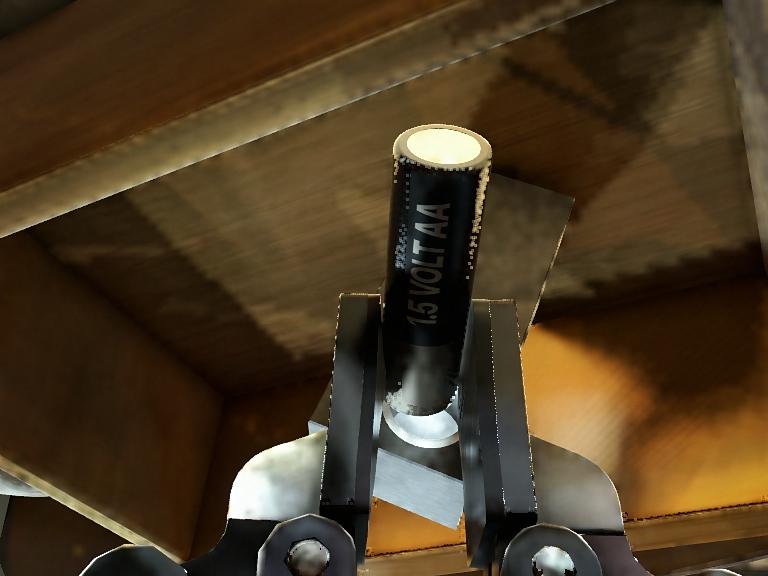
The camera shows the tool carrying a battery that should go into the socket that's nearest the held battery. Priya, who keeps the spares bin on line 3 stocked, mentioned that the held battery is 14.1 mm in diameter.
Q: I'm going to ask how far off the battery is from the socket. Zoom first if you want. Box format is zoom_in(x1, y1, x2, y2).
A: zoom_in(260, 200, 600, 540)
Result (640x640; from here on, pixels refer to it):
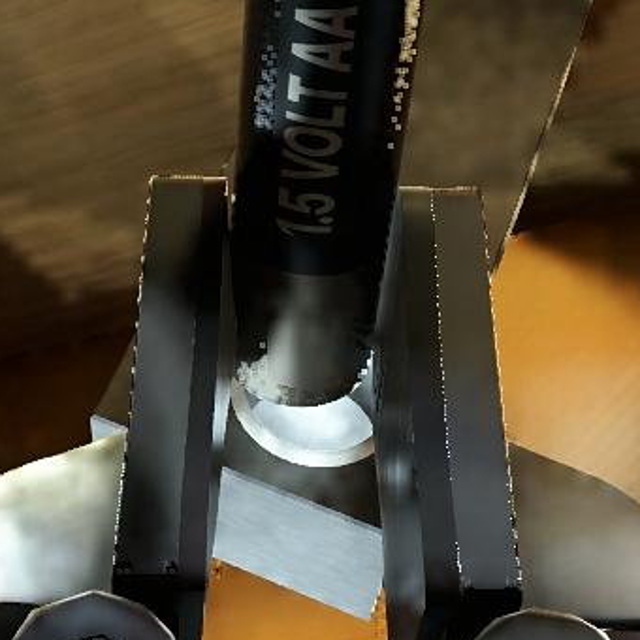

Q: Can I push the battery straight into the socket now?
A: No. Tilt the battery's back end 15 degrees toward the camera, pivoting on its leading end. Shift the battery 2.6 mm right. Then push it straight in.

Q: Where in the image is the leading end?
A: (295, 364)

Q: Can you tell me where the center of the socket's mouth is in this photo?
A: (319, 383)

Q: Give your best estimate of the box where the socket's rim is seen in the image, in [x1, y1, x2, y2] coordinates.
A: [244, 318, 393, 452]

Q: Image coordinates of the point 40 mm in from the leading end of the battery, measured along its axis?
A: (333, 15)

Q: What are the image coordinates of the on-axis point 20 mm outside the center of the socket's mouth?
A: (336, 275)

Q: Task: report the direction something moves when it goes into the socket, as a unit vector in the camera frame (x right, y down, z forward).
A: [-0.03, 0.59, 0.81]

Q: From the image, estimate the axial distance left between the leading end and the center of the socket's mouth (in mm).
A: 3.8 mm

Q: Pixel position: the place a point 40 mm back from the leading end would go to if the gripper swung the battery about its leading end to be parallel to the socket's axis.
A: (328, 104)

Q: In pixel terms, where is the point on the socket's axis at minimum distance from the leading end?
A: (322, 364)

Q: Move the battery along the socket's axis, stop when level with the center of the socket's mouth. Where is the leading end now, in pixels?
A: (292, 382)
